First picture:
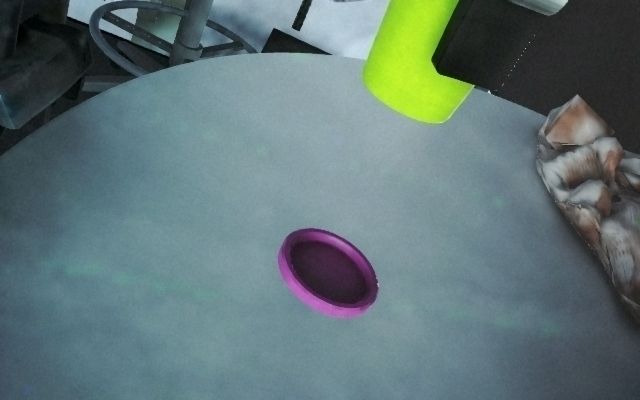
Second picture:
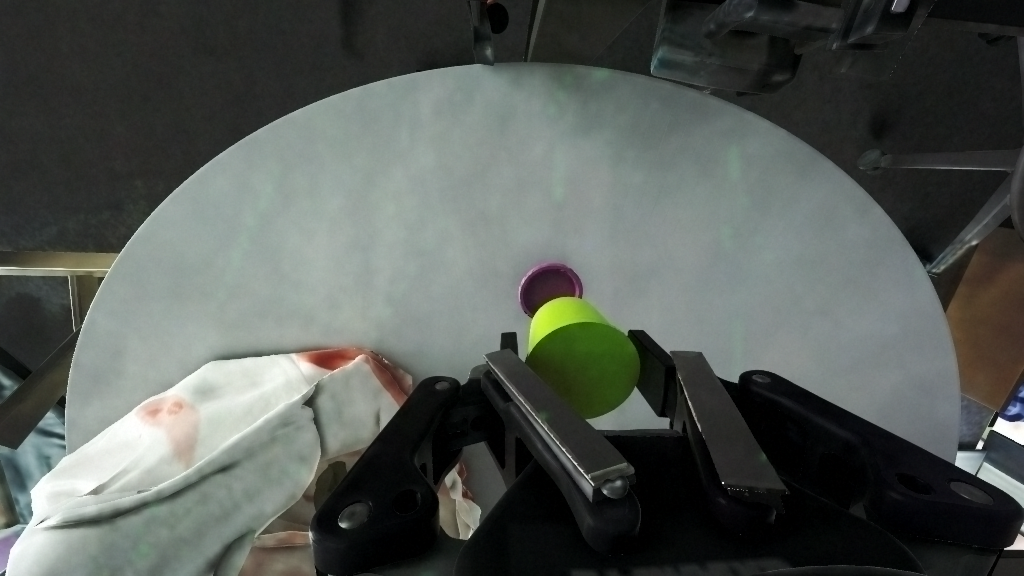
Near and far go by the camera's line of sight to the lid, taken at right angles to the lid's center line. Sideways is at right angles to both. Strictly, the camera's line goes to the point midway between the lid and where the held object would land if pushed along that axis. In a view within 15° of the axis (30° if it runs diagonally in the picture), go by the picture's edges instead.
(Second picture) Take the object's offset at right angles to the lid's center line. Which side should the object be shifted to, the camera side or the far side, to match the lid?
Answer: The far side, 12 mm.
